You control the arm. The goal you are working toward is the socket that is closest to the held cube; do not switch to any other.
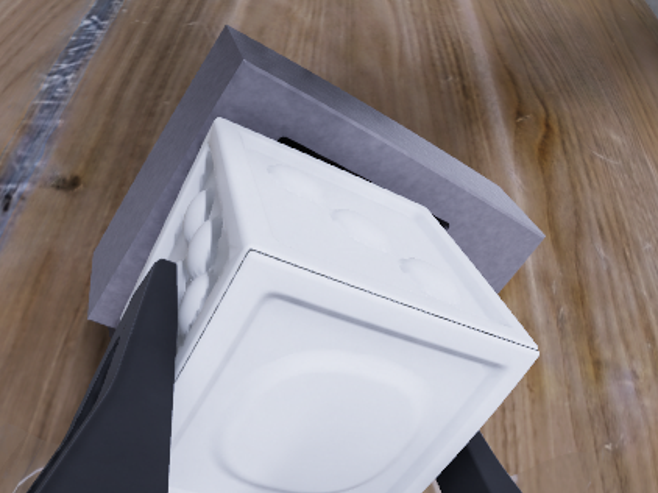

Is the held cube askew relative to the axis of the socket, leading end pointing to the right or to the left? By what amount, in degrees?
0°
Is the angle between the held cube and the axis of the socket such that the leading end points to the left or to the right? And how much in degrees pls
0°
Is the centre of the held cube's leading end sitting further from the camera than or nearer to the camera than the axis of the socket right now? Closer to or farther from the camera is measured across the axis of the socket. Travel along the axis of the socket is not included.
nearer
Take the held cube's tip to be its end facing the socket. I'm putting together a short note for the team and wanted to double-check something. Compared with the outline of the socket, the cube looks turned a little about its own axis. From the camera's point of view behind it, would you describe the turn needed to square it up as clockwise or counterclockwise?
Clockwise
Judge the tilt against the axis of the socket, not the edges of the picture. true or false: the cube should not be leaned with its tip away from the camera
true
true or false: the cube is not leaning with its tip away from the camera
false
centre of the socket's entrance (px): (311, 268)
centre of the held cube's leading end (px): (272, 264)
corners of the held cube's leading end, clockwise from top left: (215, 113), (427, 206), (314, 378), (118, 317)
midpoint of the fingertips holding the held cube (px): (288, 318)
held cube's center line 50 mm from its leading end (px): (320, 426)
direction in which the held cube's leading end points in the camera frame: [-0.09, -0.40, 0.91]
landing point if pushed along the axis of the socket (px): (264, 240)
